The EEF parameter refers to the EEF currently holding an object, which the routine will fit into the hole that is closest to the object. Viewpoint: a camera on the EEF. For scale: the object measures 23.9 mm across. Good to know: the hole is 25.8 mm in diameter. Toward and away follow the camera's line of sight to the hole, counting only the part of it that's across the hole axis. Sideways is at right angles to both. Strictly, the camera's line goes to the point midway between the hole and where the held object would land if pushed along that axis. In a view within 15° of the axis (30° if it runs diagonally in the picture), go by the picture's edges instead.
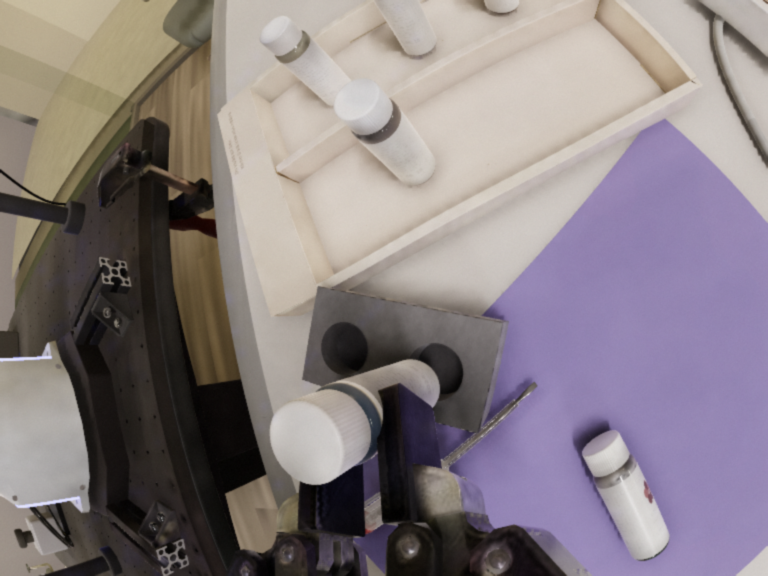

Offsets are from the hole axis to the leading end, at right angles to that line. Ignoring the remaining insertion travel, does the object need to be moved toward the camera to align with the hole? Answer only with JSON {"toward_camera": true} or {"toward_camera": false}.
{"toward_camera": true}

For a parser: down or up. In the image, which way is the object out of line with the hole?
down

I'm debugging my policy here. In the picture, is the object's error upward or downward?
Downward
